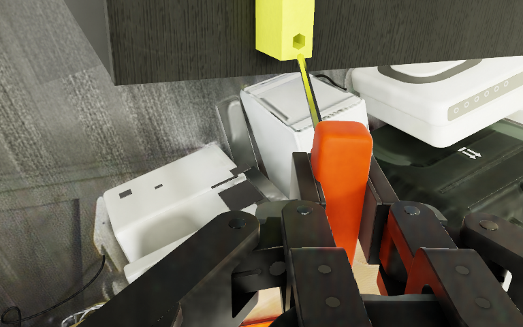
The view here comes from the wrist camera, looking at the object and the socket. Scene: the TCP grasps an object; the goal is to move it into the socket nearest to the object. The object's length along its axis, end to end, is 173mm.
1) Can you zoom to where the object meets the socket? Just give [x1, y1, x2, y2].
[270, 0, 370, 100]
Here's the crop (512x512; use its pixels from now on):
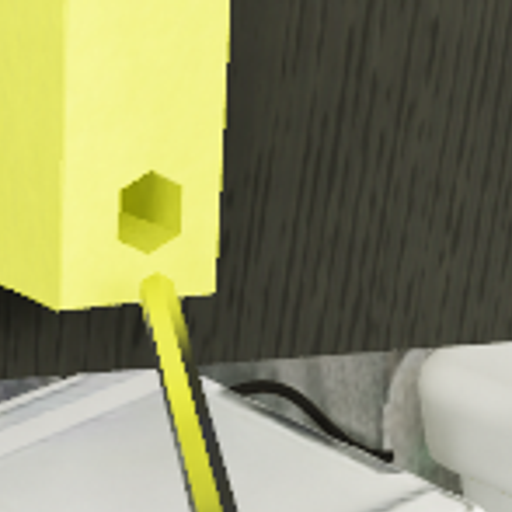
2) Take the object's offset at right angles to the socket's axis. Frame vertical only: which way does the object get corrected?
Toward the top
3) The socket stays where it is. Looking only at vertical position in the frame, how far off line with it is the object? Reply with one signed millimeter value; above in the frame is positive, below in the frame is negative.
-8.2 mm
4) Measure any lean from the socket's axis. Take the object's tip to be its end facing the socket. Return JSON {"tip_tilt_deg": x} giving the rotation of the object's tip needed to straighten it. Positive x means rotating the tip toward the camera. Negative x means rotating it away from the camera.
{"tip_tilt_deg": 22}
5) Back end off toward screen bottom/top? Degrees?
Toward screen bottom, 15°
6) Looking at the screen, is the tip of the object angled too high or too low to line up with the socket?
Too high
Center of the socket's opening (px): [149, 212]
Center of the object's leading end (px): [155, 287]
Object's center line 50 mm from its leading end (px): [188, 438]
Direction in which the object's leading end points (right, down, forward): [0.00, -0.53, 0.85]
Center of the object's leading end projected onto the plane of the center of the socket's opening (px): [133, 277]
